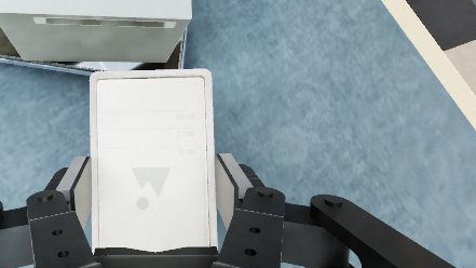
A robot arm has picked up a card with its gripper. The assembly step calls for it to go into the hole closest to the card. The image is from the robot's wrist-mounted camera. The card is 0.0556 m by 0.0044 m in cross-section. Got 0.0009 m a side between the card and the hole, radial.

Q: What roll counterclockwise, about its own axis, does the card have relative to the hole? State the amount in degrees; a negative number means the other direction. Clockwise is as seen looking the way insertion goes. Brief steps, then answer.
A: Across its leading end, its midline runs from (91, 72) to (208, 69)
Matched to the hole, that would run from (91, 71) to (206, 70)
So it's rolled about 8° counterclockwise
Answer: 8
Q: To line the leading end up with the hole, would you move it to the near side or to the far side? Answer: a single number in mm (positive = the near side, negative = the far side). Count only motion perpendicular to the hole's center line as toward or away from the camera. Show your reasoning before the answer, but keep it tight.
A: Leading end at (149, 70), hole at (106, 22)
Gap along the axis ≈ 24.2 mm
Pushed straight in, it lands at (149, 21)
Its miss has a component of 1.4 px to the near side
Scale that way ≈ 0.92 px/mm
Offset = 1.4 / 0.92 = 1.5 mm
Answer: -1.5
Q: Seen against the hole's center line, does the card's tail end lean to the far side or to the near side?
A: Far side
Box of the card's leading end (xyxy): [91, 68, 209, 73]
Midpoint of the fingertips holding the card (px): (153, 178)
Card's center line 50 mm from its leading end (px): (152, 180)
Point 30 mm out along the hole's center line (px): (105, 84)
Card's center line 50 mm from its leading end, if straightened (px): (151, 182)
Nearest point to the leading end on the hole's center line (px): (105, 71)
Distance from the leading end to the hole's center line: 20.4 mm
